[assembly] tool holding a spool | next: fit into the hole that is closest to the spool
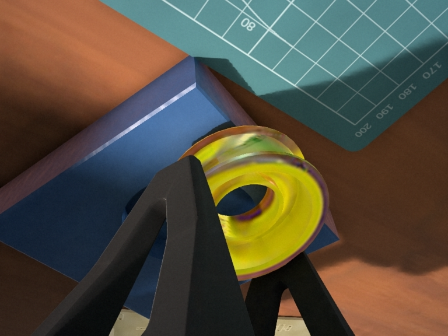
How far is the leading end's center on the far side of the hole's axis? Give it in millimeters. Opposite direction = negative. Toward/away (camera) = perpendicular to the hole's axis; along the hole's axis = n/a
-24
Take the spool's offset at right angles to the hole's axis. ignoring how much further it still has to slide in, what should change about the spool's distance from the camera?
make it farther
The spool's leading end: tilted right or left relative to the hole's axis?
left
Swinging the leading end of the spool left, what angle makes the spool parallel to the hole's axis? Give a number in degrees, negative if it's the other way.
-11
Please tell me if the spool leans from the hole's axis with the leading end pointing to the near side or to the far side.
far side
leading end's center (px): [237, 190]
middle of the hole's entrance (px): [191, 223]
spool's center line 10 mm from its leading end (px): [246, 210]
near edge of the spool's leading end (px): [232, 127]
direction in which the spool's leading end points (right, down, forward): [-0.26, -0.56, 0.78]
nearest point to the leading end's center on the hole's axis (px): [191, 240]
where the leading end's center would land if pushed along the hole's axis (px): [234, 173]
